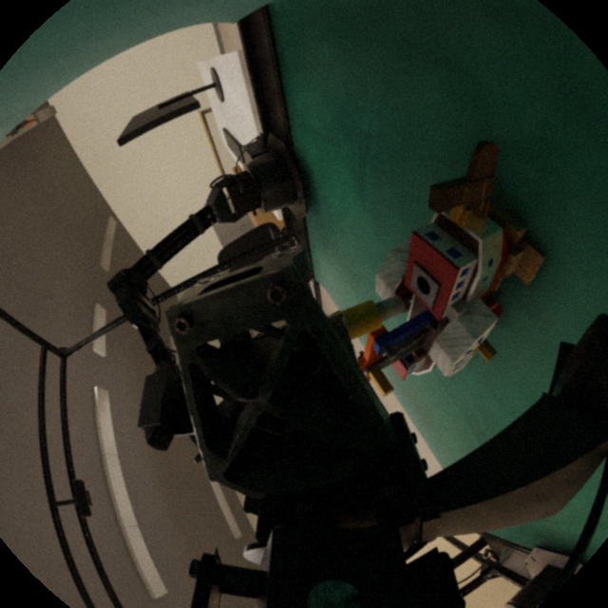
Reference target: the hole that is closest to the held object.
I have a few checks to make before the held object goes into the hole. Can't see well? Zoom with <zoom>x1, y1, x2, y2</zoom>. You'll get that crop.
<zoom>320, 240, 460, 380</zoom>
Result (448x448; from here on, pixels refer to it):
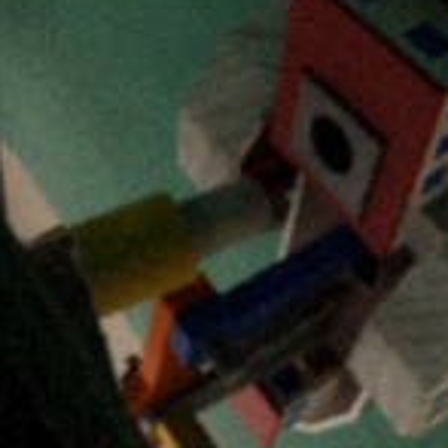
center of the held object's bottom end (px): (260, 201)
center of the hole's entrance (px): (331, 145)
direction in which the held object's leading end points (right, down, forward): [0.93, -0.36, -0.02]
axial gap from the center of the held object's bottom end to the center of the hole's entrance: 17.0 mm
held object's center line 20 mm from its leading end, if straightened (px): (190, 239)
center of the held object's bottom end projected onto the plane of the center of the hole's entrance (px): (314, 171)
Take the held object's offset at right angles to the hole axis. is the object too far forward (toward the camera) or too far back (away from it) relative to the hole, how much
too far back, 12.2 mm
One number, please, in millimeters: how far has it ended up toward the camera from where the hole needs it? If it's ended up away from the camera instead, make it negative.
-12.2 mm
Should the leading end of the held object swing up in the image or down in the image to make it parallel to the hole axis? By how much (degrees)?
6° up
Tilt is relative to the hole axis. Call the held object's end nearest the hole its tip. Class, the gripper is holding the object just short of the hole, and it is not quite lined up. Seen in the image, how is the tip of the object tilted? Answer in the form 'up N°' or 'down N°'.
down 6°
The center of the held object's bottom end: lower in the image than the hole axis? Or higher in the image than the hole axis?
lower
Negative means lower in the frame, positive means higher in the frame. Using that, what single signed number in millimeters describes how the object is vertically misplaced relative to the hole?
-3.4 mm
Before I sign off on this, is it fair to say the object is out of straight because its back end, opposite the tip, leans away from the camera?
Yes
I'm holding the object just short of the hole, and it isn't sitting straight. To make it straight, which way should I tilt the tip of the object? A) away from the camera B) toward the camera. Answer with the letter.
A
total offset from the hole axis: 12.7 mm
